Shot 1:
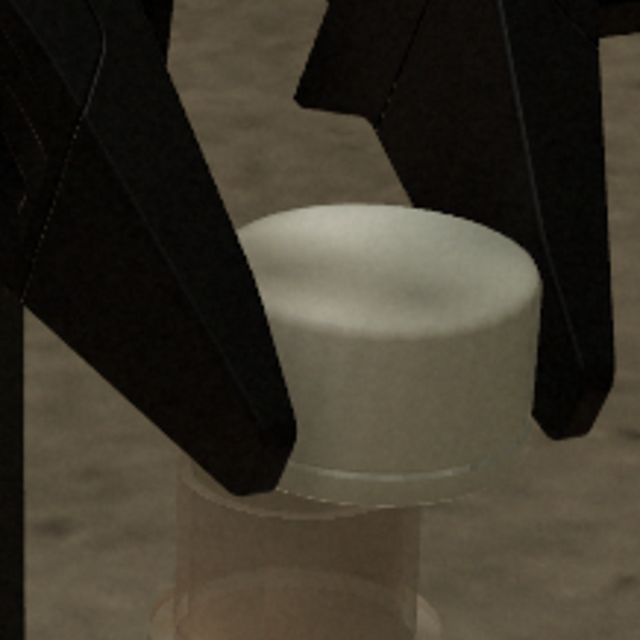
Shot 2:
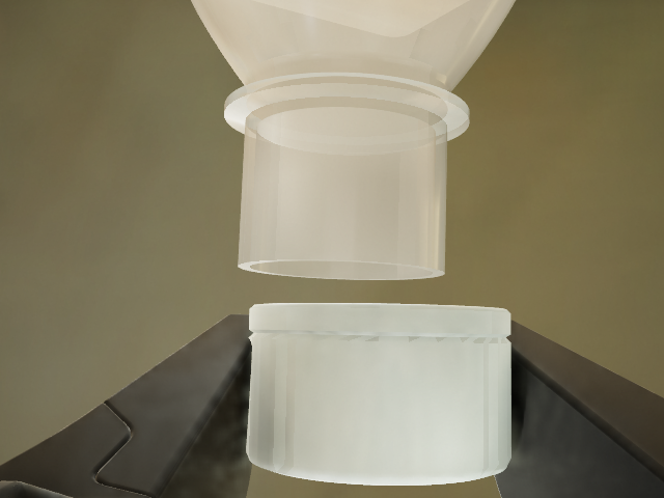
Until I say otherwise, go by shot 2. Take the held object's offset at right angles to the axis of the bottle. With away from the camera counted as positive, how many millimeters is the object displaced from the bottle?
4.8 mm
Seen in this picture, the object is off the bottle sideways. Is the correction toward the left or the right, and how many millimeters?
Toward the left, 4.8 mm
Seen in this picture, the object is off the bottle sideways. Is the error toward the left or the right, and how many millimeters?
Toward the right, 4.8 mm
